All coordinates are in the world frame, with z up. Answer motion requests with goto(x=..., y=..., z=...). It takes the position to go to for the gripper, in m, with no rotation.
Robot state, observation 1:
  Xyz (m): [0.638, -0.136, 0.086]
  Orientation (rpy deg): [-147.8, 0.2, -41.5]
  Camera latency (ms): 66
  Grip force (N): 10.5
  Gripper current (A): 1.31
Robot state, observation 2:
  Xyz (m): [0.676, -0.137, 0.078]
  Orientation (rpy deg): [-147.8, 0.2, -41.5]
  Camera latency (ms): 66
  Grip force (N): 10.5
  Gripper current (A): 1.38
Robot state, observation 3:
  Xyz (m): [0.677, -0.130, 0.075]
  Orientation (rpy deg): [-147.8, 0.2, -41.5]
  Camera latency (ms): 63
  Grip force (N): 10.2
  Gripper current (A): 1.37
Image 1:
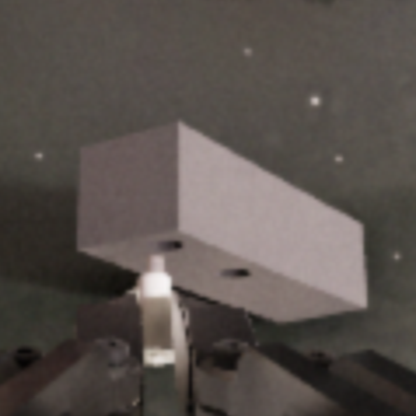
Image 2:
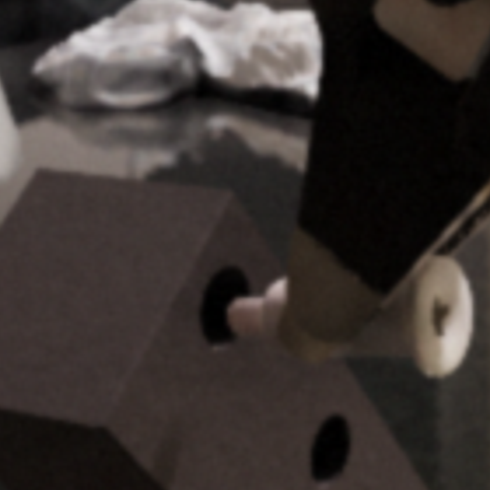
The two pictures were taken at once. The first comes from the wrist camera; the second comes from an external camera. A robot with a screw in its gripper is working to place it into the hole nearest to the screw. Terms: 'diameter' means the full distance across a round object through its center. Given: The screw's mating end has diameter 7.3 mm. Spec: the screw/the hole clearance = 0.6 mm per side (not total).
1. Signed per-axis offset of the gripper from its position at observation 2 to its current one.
[0.001, 0.007, -0.003]
